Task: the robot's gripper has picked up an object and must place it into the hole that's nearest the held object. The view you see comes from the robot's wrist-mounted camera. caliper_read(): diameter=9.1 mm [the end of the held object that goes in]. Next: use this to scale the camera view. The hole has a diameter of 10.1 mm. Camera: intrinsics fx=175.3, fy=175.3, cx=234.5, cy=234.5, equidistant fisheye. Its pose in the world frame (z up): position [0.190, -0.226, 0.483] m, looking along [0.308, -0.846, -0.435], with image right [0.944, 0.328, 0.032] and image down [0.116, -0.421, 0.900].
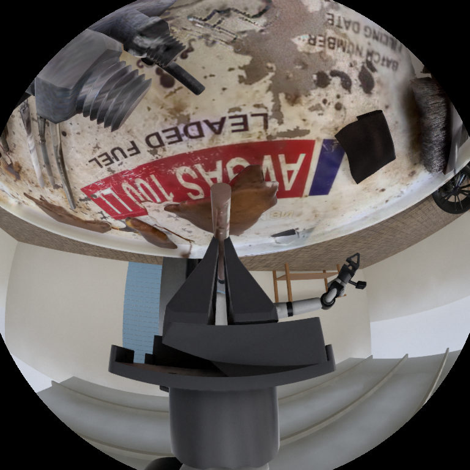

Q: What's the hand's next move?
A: Tilt the object's tail end 14 degrees toward the bottom of the picture, pivoting on its leading end. Then push it straight in.

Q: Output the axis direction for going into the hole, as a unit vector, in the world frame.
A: [0.27, -0.96, 0.00]

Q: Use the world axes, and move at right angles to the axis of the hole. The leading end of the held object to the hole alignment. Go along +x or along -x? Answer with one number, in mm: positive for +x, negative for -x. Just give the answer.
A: 0

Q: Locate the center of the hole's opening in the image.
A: (222, 279)

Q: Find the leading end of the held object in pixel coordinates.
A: (222, 276)

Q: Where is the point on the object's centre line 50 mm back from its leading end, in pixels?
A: (221, 248)

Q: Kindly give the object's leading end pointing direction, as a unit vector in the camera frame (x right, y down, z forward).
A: [-0.05, 0.65, 0.76]

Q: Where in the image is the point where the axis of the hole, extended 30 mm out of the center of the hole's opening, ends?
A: (222, 273)

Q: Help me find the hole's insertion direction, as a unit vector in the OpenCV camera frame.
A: [-0.06, 0.44, 0.90]

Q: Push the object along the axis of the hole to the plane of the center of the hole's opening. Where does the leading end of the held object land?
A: (222, 279)

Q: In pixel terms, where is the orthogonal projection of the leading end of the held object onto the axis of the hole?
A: (222, 277)
